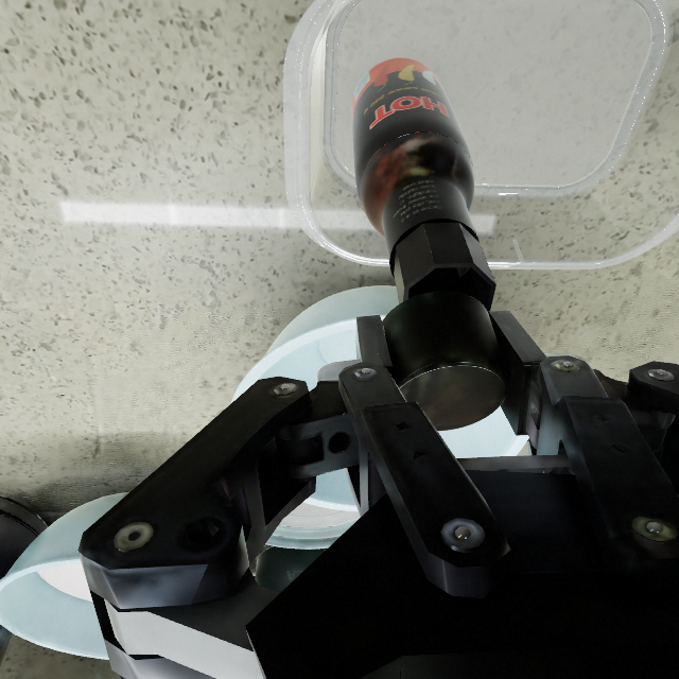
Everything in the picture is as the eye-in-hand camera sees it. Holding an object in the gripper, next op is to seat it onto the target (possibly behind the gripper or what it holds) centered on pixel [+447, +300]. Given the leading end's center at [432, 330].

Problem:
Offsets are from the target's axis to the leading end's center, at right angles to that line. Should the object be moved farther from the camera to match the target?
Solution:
No

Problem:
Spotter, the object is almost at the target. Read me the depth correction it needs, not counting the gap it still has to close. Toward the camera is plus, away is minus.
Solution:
+7.0 mm

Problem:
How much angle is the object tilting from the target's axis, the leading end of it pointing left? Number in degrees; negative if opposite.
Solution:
-1.3

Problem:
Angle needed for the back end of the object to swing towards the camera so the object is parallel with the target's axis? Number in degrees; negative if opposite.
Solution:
5.8

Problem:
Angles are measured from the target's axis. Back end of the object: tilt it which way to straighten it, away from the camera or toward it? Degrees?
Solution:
Toward the camera, 5.8°
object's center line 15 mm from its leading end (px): [441, 369]
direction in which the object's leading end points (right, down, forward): [-0.05, -0.75, 0.66]
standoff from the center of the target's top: 3.4 mm
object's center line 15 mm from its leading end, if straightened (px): [441, 365]
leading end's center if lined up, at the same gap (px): [449, 308]
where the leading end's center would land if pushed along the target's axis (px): [431, 323]
